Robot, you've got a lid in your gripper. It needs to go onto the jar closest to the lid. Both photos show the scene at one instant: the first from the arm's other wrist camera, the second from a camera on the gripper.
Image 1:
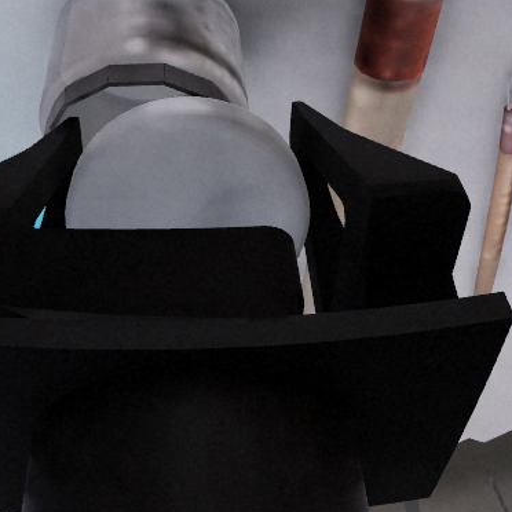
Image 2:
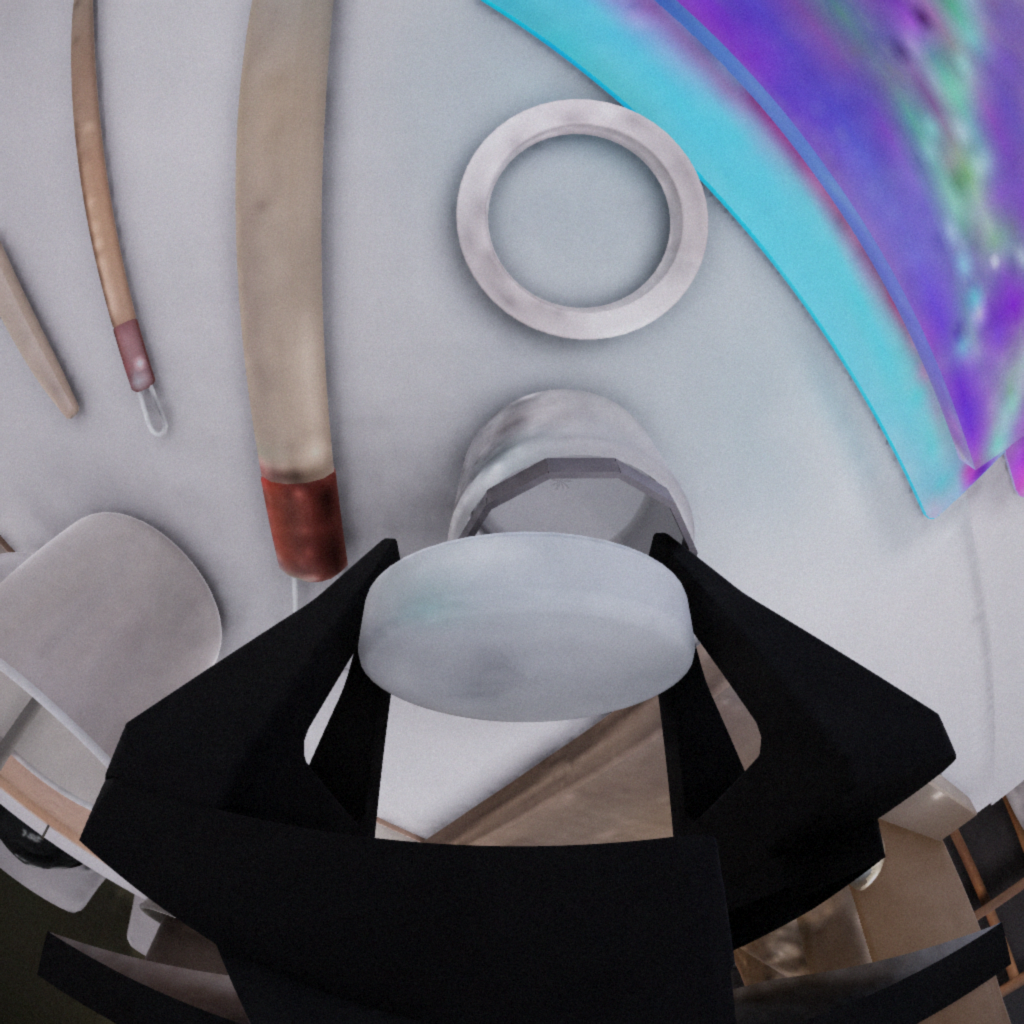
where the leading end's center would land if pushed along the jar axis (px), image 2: (525, 575)
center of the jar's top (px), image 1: (143, 153)
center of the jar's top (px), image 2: (577, 582)

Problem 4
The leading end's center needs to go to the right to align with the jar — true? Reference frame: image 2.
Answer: yes

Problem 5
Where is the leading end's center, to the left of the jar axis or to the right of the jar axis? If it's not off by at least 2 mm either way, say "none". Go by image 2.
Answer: left
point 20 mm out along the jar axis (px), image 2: (588, 645)

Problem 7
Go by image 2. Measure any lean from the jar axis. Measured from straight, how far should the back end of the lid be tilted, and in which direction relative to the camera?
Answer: 22°, toward the camera
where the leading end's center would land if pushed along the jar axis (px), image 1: (186, 157)
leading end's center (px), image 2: (526, 627)

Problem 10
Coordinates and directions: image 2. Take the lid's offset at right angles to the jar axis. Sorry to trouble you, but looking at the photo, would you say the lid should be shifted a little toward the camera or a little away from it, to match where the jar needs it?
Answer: away

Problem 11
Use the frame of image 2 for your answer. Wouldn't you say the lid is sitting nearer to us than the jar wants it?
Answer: Yes
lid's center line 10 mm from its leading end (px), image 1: (188, 224)
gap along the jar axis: 17 mm

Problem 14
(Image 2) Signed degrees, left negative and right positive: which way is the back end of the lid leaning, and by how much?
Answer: -3°

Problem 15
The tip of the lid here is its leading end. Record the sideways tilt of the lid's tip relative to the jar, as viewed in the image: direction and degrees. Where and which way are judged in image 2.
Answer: Right, 3°
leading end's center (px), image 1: (187, 204)
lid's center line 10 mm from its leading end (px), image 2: (526, 676)
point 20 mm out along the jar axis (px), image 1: (141, 210)

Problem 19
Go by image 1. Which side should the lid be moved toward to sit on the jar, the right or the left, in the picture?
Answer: left
